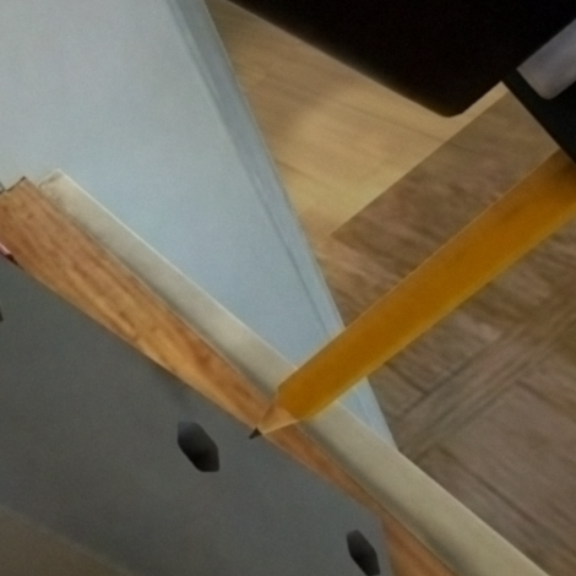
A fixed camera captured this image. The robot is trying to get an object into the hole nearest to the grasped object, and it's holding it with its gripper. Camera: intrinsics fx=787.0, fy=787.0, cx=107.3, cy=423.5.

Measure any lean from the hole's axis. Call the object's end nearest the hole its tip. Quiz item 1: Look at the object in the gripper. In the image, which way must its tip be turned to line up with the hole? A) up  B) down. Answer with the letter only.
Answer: A
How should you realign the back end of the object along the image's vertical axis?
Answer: Tilt it down
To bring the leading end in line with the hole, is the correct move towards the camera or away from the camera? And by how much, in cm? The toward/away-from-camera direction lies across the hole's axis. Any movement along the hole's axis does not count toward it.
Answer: 0.05 cm towards
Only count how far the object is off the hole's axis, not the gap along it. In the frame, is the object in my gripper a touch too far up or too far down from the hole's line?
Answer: down
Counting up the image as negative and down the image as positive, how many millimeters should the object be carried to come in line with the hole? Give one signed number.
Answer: -3.9 mm
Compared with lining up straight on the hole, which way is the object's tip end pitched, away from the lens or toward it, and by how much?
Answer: Away from the lens, 6°
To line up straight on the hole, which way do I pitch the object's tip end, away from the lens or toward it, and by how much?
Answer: Toward the lens, 6°
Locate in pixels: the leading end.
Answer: (249, 438)
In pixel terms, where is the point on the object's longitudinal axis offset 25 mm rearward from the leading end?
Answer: (349, 357)
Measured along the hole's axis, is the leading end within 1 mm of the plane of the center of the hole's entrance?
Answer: No
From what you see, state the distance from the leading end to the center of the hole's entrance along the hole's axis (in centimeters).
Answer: 0.98
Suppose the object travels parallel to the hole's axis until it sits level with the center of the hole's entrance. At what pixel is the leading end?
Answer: (211, 463)
